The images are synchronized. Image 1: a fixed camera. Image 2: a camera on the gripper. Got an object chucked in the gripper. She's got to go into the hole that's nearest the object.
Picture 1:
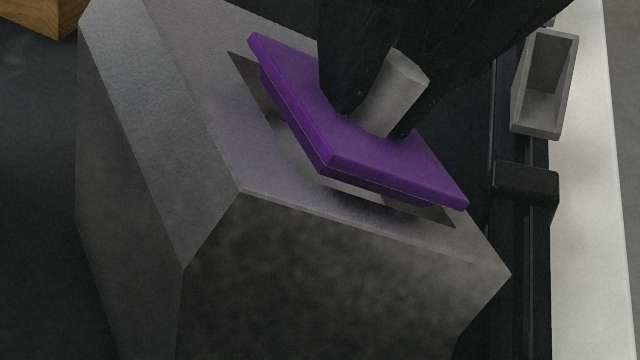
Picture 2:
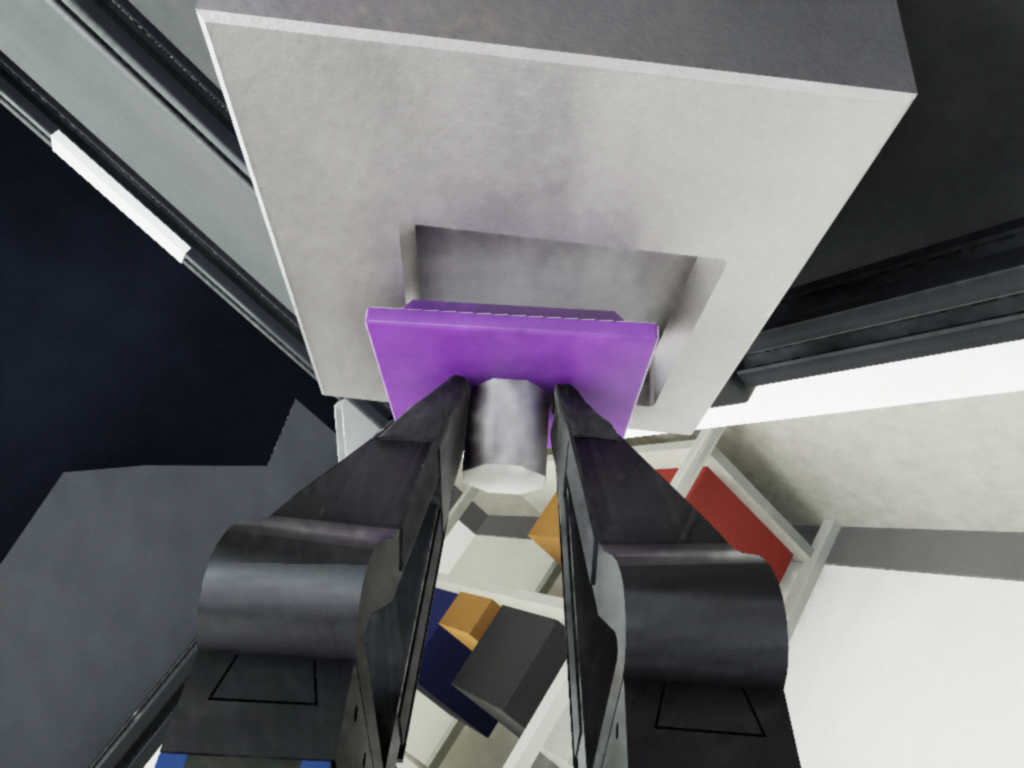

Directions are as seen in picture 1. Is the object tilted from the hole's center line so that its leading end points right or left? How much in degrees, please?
left, 1.8 deg

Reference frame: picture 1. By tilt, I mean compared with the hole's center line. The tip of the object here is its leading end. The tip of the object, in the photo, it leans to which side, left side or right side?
left

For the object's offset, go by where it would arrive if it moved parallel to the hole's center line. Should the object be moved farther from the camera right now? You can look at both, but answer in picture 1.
Yes

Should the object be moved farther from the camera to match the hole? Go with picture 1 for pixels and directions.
Yes

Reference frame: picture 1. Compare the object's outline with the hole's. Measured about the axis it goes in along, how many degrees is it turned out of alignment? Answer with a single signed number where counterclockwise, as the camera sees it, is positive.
+3.3 degrees

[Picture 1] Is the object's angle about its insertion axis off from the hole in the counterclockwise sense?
Yes.

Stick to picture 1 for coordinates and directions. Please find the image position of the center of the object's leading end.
[340, 144]

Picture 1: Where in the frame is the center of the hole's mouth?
[341, 139]

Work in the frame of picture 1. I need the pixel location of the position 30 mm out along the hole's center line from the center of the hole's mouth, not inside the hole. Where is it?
[405, 53]

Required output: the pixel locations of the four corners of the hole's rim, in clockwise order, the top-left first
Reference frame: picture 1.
[225, 49], [373, 108], [457, 229], [300, 177]

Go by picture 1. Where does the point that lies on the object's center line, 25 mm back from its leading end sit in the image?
[397, 72]

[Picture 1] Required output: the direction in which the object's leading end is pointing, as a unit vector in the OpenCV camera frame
[-0.58, 0.73, 0.36]

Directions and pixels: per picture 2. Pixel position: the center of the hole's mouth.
[546, 329]

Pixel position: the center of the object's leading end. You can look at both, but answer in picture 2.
[512, 355]

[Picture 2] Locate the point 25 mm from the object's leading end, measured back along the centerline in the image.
[505, 465]

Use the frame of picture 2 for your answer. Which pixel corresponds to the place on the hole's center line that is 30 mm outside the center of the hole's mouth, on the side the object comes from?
[535, 466]

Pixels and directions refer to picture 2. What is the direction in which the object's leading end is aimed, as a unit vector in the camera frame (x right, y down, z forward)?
[0.06, -0.89, 0.46]

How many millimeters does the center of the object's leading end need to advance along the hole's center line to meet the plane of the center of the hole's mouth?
2 mm

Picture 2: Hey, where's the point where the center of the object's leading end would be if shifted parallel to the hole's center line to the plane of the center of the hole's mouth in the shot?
[513, 346]

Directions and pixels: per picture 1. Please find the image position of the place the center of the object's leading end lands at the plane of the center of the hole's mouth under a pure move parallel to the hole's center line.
[335, 150]
